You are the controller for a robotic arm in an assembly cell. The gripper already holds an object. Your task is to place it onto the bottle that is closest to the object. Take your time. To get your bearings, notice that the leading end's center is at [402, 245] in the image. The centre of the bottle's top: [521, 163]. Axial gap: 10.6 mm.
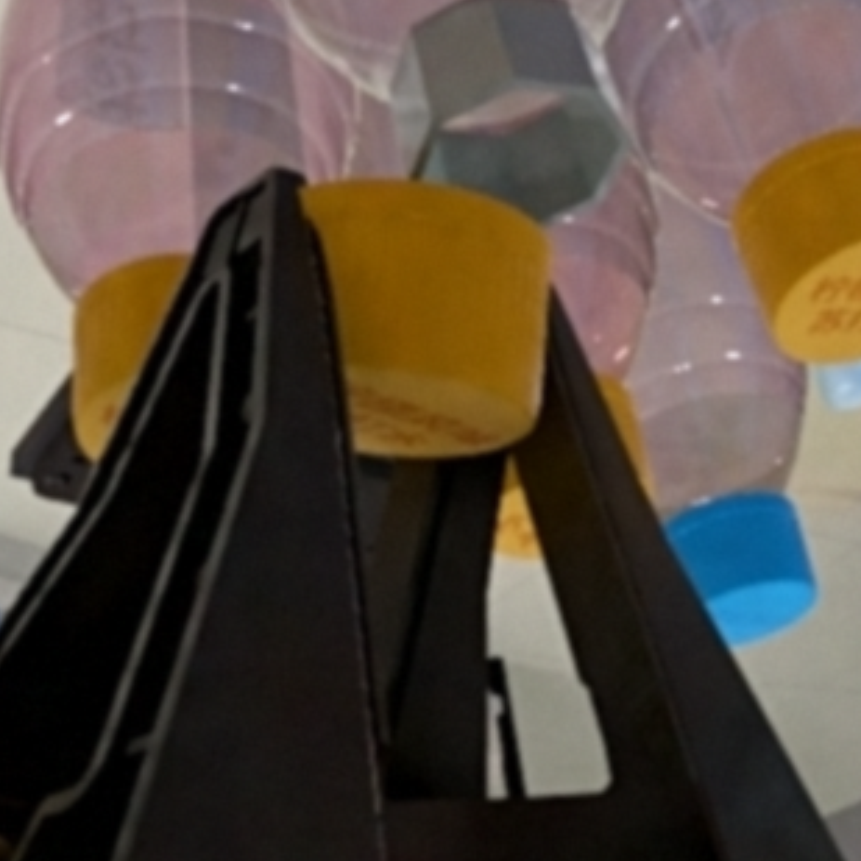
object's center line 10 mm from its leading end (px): [394, 335]
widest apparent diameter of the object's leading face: 300 px
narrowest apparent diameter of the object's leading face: 121 px
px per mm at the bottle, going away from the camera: 6.0
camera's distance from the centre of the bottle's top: 14.6 cm
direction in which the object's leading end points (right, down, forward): [0.12, -0.92, 0.36]
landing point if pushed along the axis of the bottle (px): [389, 173]
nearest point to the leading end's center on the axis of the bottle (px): [541, 234]

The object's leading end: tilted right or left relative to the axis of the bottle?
right

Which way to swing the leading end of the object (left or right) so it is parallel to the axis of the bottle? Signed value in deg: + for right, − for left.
-15.5

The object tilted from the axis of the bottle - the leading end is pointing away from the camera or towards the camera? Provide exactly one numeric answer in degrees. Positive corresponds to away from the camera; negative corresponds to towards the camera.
-14.4

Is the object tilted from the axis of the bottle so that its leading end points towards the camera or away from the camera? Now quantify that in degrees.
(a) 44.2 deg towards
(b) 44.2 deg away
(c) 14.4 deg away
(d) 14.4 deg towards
d

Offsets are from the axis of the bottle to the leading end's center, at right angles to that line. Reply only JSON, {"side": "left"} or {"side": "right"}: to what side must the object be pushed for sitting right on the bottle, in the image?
{"side": "right"}

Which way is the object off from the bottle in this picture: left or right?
left
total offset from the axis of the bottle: 14.9 mm
